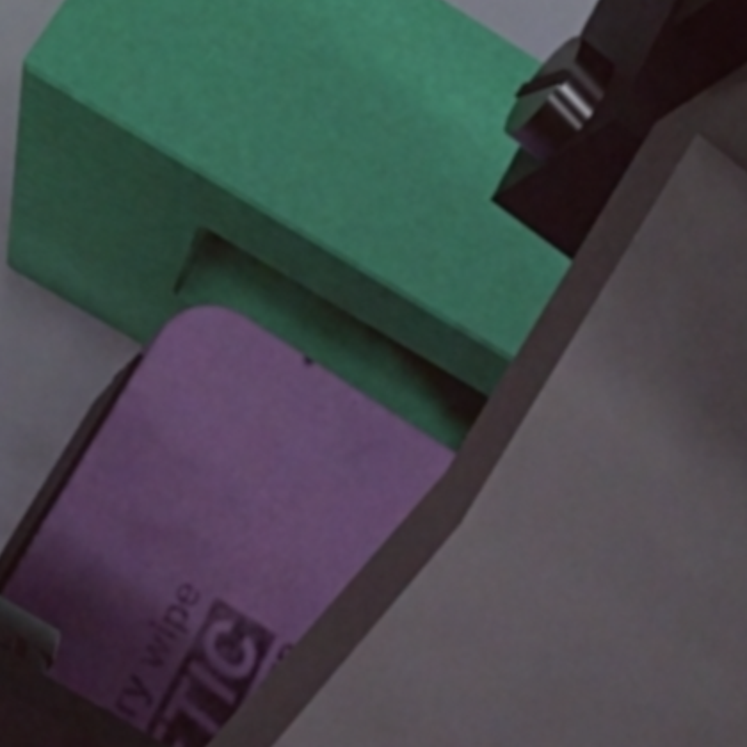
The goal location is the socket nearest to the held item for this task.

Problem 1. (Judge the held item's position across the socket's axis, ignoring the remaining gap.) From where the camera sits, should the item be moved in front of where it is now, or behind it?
behind

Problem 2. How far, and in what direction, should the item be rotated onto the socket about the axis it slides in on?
7 degrees counterclockwise

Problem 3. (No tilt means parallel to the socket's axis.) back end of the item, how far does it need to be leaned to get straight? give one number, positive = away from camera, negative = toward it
+3°

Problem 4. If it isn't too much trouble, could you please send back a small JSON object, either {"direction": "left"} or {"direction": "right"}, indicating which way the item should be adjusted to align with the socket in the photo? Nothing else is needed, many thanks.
{"direction": "left"}
